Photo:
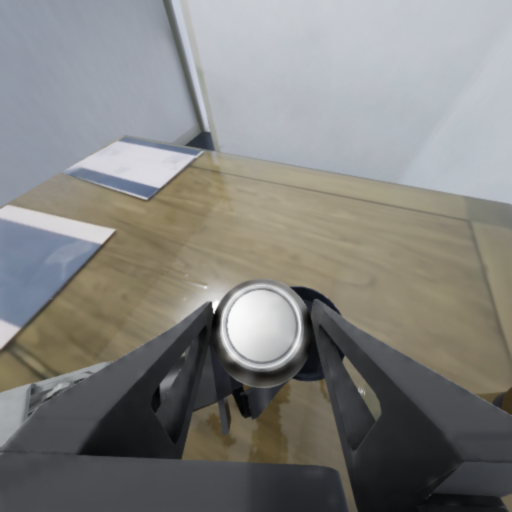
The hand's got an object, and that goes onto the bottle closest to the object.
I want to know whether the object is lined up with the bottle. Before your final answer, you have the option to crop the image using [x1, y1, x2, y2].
[120, 200, 370, 450]
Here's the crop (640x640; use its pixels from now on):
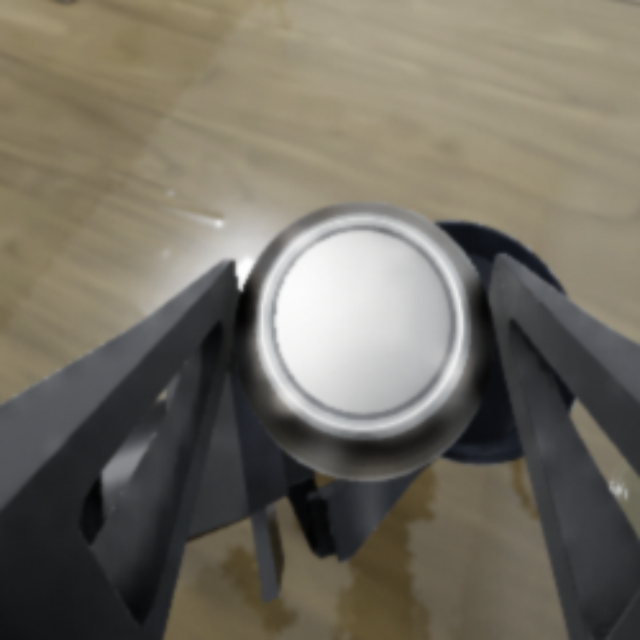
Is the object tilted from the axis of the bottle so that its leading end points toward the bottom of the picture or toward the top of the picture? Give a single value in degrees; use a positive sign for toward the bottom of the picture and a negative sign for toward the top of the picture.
1
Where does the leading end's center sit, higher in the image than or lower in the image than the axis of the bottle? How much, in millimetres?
0.0 mm
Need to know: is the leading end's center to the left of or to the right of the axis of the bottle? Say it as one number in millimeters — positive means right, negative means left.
-26.1
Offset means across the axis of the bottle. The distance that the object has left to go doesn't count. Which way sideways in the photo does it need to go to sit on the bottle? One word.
right
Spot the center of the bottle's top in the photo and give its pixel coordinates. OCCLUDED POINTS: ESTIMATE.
(463, 325)
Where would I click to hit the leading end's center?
(362, 323)
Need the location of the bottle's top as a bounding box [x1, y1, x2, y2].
[350, 219, 584, 464]
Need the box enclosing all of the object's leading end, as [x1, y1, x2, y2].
[237, 210, 490, 479]
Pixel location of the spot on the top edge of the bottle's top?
(448, 218)
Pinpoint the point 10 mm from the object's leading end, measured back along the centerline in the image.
(362, 314)
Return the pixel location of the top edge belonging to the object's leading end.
(360, 209)
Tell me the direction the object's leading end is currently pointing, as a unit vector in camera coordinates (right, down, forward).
[0.04, 0.56, 0.83]
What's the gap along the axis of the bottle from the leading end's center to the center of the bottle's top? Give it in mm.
Can't tell exactly when looking along the axis: roughly 0 to 13 mm. A side view would settle it.
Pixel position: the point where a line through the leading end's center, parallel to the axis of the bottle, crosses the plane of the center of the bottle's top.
(363, 326)
